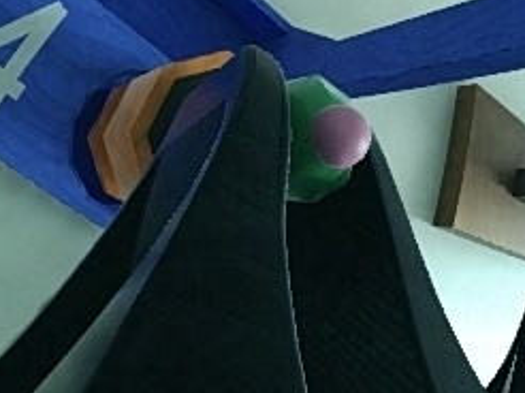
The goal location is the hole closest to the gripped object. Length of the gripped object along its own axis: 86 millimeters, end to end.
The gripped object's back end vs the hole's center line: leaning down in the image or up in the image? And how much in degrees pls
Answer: 0°
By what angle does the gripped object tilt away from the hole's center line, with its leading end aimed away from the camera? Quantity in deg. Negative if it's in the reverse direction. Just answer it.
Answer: 0
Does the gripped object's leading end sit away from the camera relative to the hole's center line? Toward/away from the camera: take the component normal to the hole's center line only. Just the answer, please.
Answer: Yes
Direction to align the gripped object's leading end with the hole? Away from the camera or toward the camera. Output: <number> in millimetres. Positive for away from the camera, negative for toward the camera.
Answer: -2.9
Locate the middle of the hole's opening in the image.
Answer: (144, 146)
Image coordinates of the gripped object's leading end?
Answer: (156, 145)
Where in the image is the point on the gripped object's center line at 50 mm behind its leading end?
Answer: (239, 142)
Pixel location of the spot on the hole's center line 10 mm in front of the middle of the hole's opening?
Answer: (155, 146)
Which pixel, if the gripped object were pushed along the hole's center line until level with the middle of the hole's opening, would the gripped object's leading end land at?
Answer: (152, 145)
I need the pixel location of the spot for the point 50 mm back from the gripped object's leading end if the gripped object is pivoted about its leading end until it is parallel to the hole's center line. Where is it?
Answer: (240, 141)
